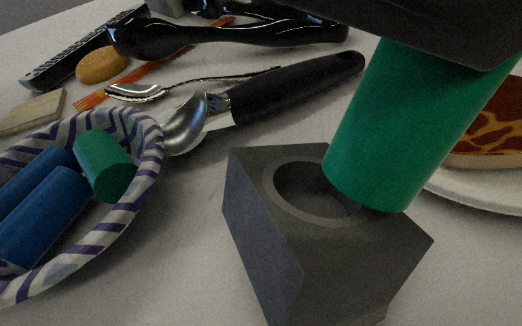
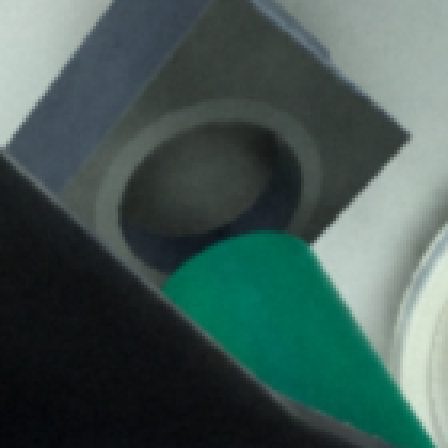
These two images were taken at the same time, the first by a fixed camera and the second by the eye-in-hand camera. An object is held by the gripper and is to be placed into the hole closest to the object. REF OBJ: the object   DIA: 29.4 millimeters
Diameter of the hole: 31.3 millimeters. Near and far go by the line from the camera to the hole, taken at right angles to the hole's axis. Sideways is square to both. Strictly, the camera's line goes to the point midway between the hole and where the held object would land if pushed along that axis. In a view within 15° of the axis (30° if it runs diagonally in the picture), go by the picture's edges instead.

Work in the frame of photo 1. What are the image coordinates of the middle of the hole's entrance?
(317, 186)
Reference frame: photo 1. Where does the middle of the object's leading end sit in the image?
(364, 180)
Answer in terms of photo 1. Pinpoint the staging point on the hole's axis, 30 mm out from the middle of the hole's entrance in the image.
(345, 105)
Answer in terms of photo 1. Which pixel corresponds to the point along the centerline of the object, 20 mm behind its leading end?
(396, 126)
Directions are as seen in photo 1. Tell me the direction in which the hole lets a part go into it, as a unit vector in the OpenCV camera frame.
[-0.17, 0.83, 0.53]
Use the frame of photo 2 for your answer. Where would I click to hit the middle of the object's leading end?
(236, 295)
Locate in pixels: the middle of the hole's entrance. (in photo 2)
(215, 204)
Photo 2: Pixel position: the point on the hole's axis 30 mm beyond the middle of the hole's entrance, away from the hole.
(283, 341)
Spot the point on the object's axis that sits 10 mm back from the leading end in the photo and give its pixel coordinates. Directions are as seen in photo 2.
(259, 344)
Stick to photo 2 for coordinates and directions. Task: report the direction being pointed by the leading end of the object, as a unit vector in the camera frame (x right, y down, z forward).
[-0.37, -0.59, 0.71]
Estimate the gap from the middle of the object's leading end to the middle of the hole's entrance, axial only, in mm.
8.2 mm
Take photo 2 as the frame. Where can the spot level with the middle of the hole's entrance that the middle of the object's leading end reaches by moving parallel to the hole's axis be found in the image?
(222, 263)
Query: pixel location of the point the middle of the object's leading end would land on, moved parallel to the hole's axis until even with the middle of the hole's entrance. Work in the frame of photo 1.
(355, 199)
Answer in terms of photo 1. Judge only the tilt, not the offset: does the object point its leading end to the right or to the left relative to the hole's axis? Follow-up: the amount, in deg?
left, 5.8 degrees
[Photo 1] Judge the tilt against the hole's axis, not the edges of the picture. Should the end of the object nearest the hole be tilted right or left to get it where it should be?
right
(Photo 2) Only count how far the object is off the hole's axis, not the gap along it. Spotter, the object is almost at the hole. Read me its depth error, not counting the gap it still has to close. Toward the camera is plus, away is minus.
-13.0 mm
